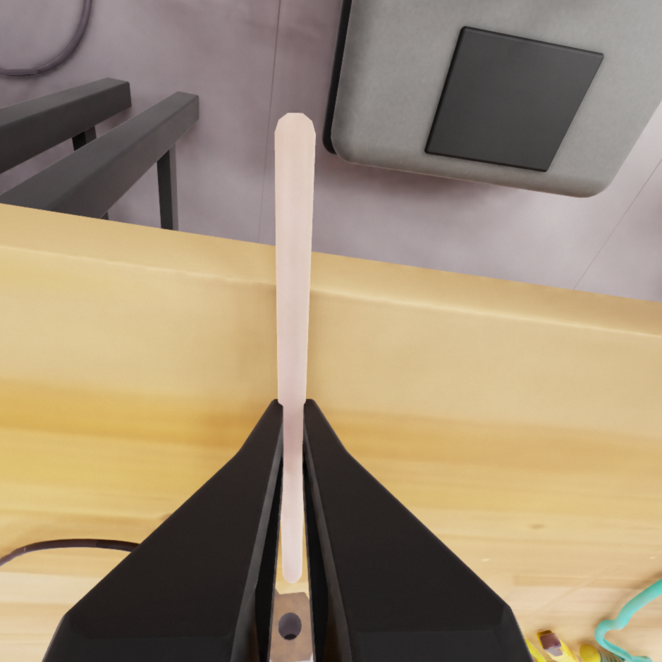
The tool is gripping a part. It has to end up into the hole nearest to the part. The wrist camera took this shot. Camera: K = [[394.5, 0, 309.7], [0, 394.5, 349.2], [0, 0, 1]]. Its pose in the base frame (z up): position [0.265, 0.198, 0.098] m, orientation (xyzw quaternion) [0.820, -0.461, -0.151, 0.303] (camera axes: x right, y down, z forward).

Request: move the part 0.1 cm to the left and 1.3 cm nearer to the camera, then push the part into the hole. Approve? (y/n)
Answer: No. Tilt the part's tail end 7° nearer to the camera, pivoting on its leading end. Then make that move, and guide it straight in.

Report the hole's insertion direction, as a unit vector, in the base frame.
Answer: [-0.86, -0.51, 0.00]

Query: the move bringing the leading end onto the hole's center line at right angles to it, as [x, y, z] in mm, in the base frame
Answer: [-0.5, 0.9, 13.2]
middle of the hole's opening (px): (289, 625)
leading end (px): (292, 576)
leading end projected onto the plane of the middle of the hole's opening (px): (292, 589)
